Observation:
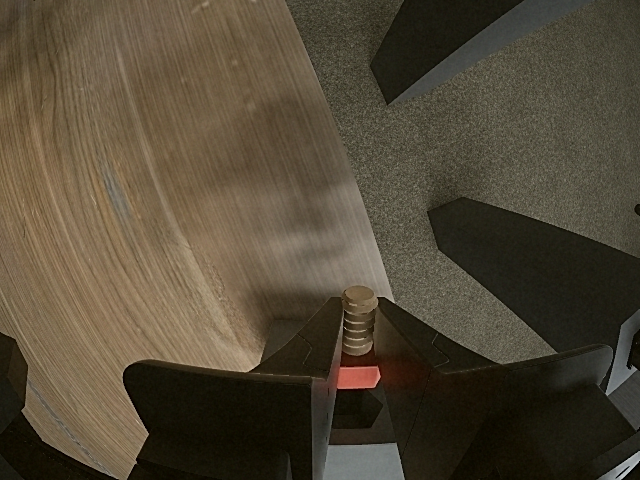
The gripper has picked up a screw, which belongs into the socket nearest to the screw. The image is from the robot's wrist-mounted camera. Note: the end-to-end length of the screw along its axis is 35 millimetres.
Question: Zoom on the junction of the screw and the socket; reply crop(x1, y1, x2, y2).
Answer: crop(220, 210, 490, 480)
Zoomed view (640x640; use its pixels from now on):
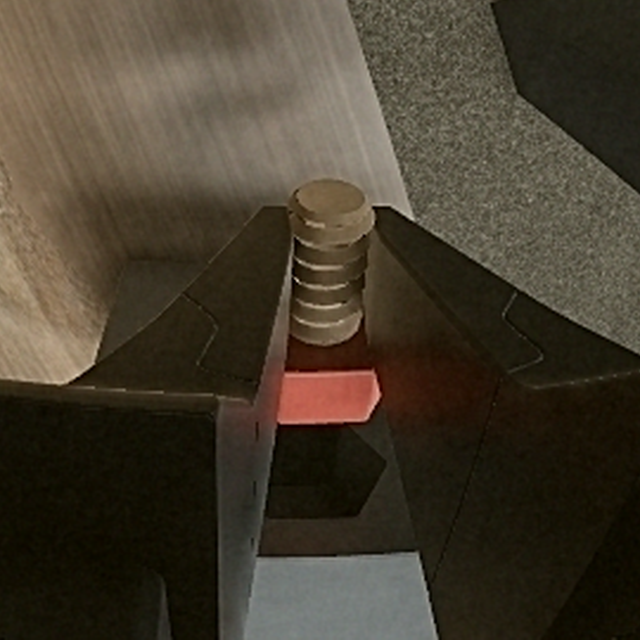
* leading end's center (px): [316, 371]
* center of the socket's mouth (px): [307, 465]
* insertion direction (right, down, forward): [-0.03, 0.97, 0.25]
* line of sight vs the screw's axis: 44°
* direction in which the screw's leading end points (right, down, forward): [-0.01, 0.93, 0.37]
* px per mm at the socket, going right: 5.3
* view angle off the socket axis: 44°
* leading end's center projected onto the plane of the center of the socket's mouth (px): [304, 473]
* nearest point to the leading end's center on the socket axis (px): [319, 363]
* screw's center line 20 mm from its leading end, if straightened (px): [326, 270]
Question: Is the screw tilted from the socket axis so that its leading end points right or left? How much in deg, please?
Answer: 0°
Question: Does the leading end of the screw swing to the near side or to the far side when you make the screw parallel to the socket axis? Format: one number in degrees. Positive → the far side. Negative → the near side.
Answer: -7
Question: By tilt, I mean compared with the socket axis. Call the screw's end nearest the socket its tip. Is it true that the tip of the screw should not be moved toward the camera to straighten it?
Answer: No
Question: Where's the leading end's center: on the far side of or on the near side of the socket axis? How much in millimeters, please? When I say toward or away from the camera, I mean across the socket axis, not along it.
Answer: 2 mm to the near side
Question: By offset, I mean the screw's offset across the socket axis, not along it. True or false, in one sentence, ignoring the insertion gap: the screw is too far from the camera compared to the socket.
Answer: False, it is not too far from the camera.
